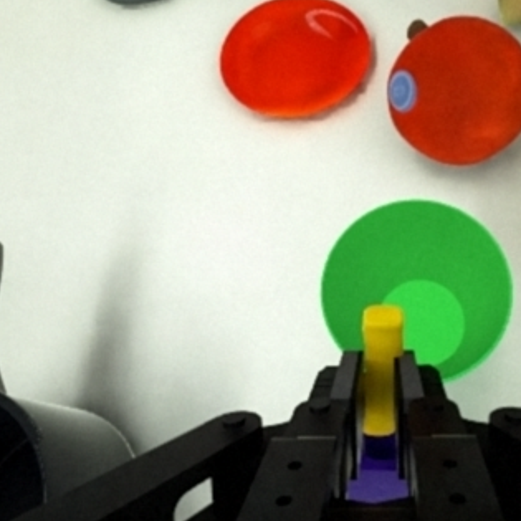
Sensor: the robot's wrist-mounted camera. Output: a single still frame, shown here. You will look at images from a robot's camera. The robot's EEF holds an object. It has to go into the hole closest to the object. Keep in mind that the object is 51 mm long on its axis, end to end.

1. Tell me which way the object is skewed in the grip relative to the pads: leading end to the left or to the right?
left
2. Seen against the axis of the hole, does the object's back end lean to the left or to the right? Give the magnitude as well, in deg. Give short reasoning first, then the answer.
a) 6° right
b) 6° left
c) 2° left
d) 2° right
Leading end at (378,425)
50 mm back along its center line: (382,317)
If it were straight, that would be at (387,331)
The difference has a component of 5.5 px to the left
At about 3.4 px/mm, that's 5.5 / 3.4 = 1.6 mm
Its back end leans asin(1.6 / 50) = 2° that way, so its leading end points to the right
Final answer: c
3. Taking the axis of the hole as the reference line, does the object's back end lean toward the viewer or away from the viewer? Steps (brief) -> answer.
Leading end at (378,425)
50 mm back along its center line: (382,317)
If it were straight, that would be at (387,331)
The difference has a component of 13.4 px away from the viewer
At about 2.57 px/mm, that's 13.4 / 2.57 = 5.2 mm
Its back end leans asin(5.2 / 50) = 6° that way, so its leading end points toward the viewer
Final answer: away
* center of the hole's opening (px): (380,445)
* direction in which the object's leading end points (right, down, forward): [-0.04, 0.85, 0.53]
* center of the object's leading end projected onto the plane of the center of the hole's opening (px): (376,445)
